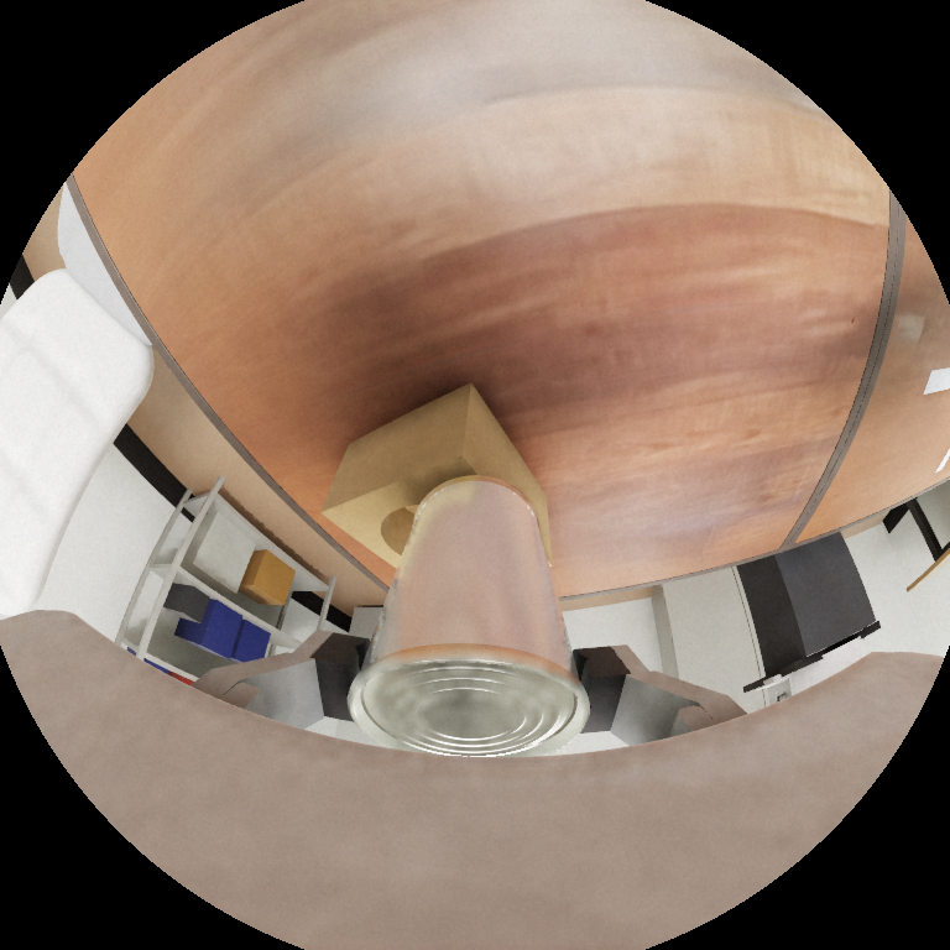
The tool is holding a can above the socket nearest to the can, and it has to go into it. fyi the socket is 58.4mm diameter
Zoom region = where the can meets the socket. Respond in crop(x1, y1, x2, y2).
crop(190, 260, 750, 820)
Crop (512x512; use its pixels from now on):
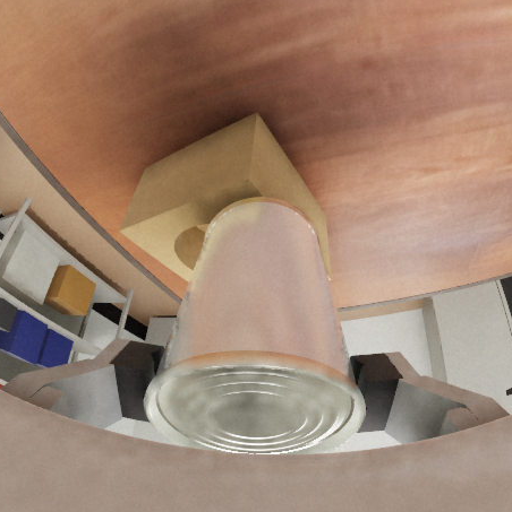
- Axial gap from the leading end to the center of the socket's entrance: 12.2 mm
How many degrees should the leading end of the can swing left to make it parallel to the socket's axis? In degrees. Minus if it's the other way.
1.2
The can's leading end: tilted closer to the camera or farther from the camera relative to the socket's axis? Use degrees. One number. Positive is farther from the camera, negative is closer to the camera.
27.0
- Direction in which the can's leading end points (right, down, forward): [0.02, -0.34, 0.94]
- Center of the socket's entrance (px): (226, 256)
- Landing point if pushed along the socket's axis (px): (262, 230)
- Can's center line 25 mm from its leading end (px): (260, 282)
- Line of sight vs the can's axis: 30.0°
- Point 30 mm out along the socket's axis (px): (219, 305)
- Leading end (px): (261, 251)
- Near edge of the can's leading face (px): (269, 196)
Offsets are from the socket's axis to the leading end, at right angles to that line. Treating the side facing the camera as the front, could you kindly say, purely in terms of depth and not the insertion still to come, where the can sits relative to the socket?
In front of it
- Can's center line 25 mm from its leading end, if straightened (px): (258, 300)
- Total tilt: 27.0°
